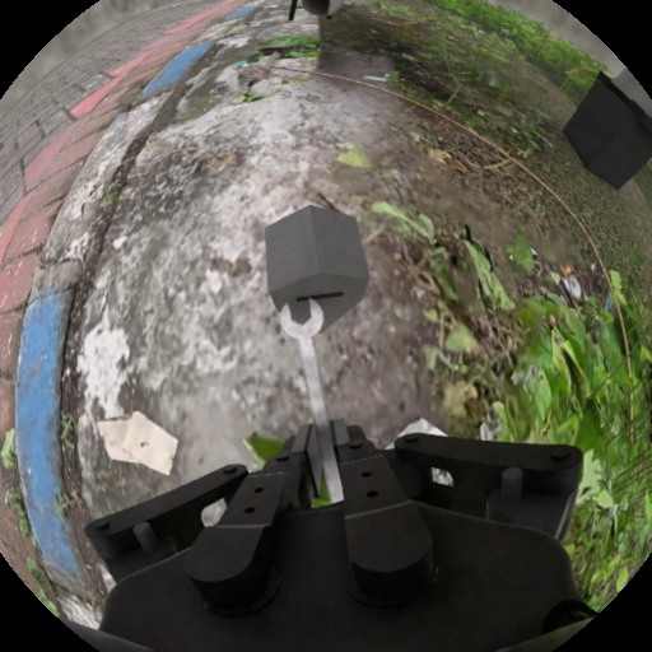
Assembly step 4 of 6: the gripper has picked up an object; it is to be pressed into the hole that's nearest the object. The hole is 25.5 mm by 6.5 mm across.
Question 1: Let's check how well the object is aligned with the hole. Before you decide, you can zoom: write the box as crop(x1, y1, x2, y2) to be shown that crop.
crop(150, 180, 400, 430)
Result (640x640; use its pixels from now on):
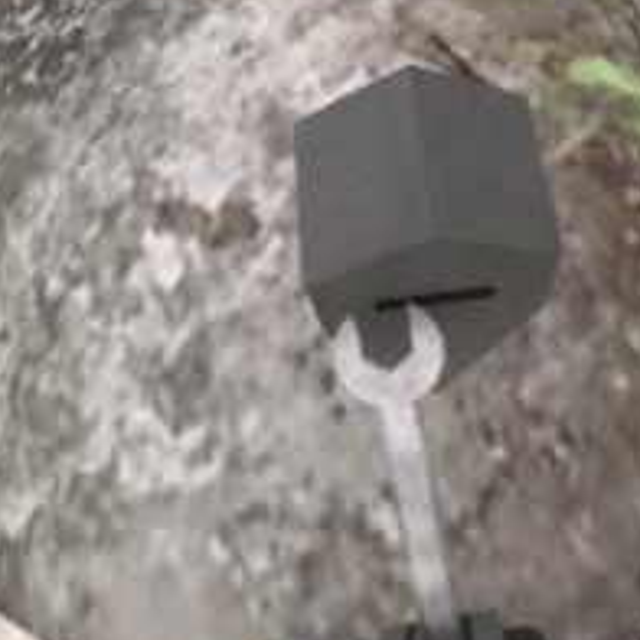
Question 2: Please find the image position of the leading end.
x=379, y=307
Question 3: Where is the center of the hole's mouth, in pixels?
x=434, y=298
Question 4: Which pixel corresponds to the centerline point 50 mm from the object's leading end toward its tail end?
x=426, y=548
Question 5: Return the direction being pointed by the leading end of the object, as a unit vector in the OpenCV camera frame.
[-0.20, -0.96, 0.20]
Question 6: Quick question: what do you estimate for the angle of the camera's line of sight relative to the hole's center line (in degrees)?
68°
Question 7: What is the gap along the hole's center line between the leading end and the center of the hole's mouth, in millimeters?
1.1 mm
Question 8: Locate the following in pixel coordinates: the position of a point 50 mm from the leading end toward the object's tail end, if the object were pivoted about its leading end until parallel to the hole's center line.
x=410, y=551
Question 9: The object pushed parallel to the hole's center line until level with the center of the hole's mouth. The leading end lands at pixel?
x=379, y=302
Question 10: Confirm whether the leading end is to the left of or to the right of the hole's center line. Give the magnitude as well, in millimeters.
left, 11.5 mm
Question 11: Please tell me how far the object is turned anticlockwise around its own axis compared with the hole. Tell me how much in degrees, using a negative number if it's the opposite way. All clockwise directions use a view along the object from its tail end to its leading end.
3
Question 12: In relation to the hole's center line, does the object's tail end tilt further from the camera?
yes
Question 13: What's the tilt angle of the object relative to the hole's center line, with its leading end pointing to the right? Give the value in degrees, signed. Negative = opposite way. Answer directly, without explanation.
-3
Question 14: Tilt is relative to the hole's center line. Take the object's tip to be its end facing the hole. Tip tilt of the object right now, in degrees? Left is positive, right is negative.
+3°
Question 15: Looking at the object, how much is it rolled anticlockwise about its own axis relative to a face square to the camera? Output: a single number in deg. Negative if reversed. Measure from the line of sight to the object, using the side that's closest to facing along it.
4
